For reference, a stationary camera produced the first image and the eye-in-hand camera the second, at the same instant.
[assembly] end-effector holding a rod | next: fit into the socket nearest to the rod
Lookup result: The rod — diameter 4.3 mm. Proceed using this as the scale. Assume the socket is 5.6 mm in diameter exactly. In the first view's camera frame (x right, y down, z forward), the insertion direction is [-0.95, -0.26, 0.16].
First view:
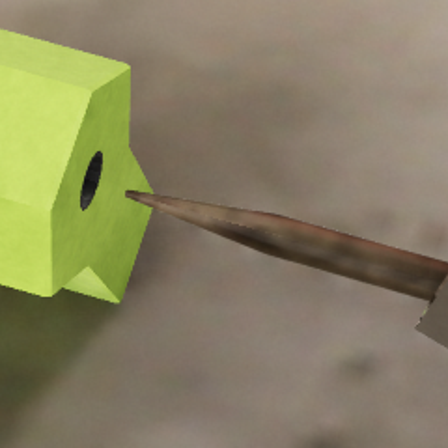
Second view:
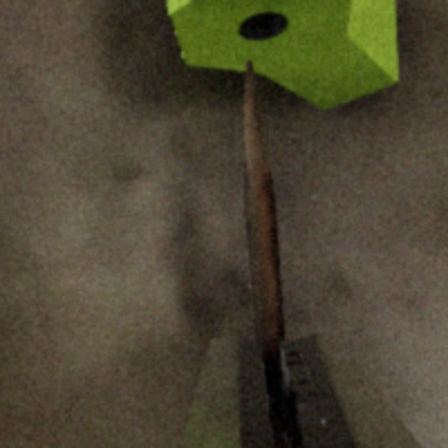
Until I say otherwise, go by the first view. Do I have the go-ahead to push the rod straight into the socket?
Not yet. Shift the rod 2.9 mm away from the camera. Then push it straight in.
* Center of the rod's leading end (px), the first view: (126, 193)
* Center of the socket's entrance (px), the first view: (91, 180)
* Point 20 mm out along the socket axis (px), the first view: (272, 231)
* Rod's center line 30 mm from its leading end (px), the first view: (402, 271)
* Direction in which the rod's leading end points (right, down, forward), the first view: [-0.95, -0.26, 0.17]
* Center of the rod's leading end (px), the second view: (249, 62)
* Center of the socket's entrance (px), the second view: (263, 26)
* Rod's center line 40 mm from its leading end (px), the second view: (272, 380)
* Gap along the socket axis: 4.7 mm
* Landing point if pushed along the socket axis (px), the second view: (245, 21)
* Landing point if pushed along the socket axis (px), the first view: (83, 181)
